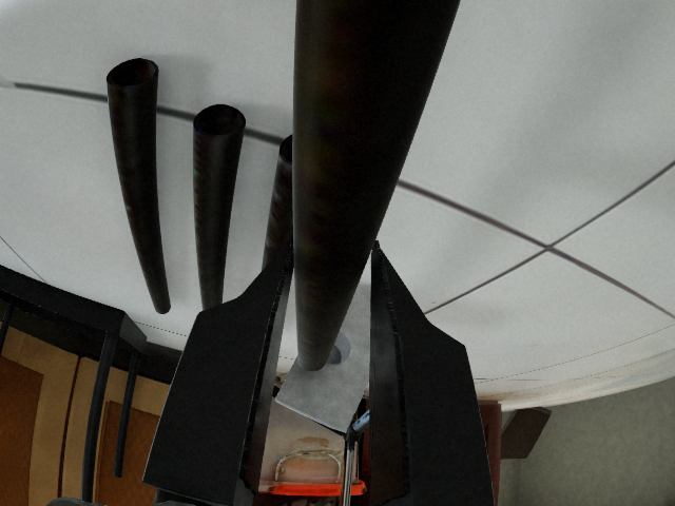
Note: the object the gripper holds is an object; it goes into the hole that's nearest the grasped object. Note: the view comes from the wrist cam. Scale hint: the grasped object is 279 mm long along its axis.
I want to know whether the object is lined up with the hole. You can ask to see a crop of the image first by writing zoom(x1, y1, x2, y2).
zoom(260, 300, 390, 430)
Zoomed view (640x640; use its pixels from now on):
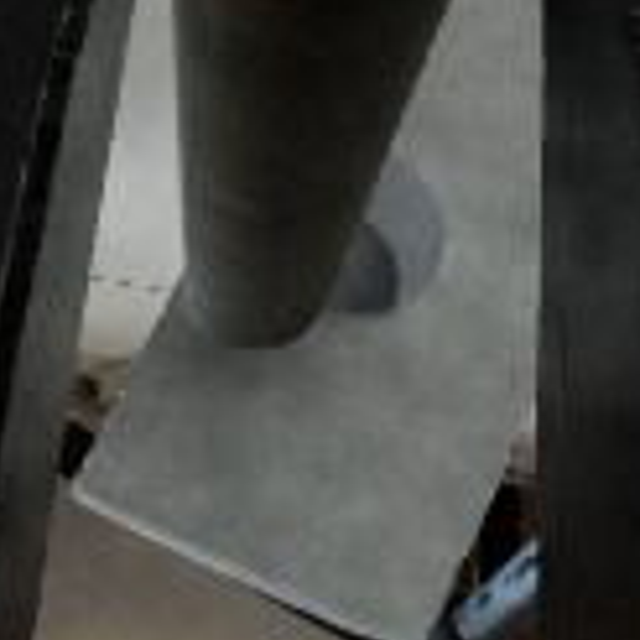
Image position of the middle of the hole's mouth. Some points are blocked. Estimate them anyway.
(359, 234)
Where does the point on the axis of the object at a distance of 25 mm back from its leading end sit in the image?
(262, 241)
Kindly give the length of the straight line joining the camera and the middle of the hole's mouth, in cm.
20.7 cm
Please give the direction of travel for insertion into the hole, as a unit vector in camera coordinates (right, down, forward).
[-0.16, 0.47, 0.87]
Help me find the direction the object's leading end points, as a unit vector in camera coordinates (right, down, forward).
[-0.10, 0.49, 0.87]
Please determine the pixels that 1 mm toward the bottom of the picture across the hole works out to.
7.5
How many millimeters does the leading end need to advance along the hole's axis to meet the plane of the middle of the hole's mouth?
Can't tell exactly when looking along the axis: roughly 0 to 19 mm. A look from the side would help.
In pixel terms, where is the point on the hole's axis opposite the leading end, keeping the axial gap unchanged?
(363, 229)
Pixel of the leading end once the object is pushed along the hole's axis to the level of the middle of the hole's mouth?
(253, 287)
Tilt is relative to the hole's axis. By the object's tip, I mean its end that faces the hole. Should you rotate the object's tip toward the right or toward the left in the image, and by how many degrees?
Toward the left, 3°
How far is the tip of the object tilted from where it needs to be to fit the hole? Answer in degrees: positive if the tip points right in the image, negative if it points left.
+3°
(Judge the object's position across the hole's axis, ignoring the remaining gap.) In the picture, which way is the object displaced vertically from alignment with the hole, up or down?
Down
